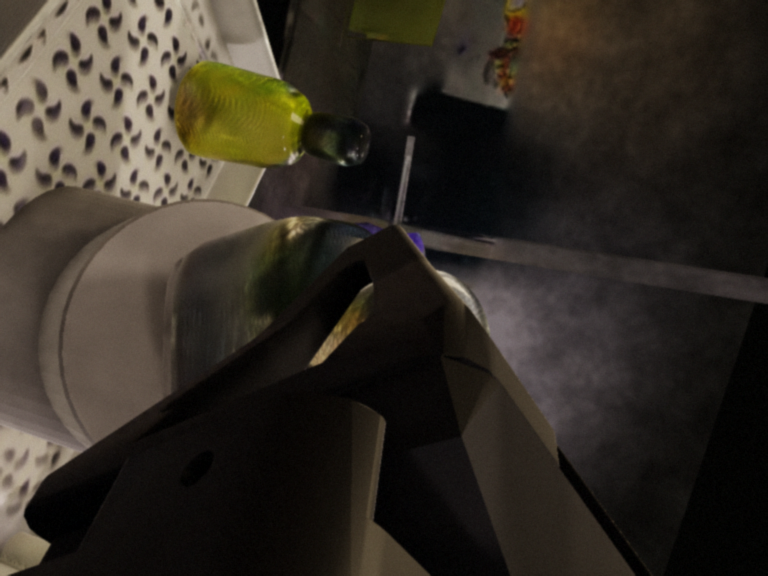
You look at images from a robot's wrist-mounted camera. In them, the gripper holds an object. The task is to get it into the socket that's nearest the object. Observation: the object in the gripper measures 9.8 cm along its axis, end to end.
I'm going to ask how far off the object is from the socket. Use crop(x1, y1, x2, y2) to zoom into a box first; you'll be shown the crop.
crop(30, 200, 370, 540)
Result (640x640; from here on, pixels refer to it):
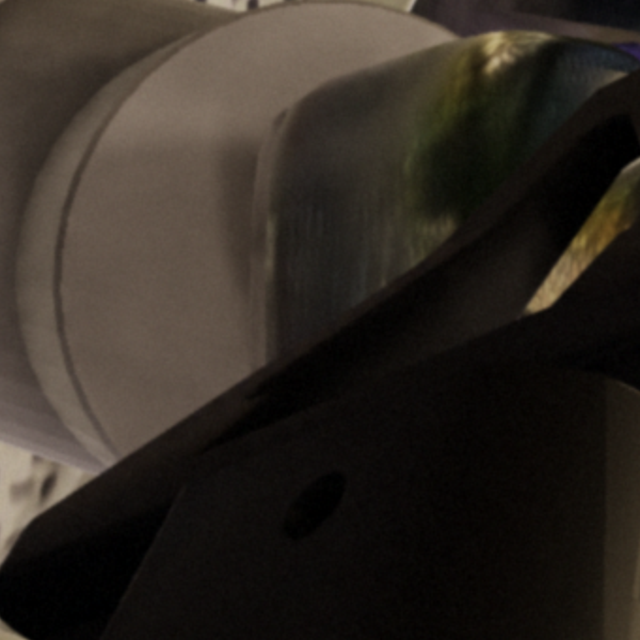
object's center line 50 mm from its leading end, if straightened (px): [517, 270]
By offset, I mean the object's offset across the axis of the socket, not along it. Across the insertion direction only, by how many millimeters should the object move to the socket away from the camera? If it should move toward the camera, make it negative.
+6.2 mm
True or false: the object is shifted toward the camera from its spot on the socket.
True
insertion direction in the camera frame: [-0.63, 0.05, 0.78]
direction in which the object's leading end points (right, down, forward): [-0.63, 0.06, 0.77]
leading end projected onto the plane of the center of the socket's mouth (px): [325, 264]
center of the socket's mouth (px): [357, 268]
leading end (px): [366, 265]
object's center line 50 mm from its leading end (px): [521, 268]
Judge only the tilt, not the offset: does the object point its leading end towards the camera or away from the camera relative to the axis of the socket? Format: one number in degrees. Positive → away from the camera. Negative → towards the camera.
-1
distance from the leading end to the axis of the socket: 6.3 mm
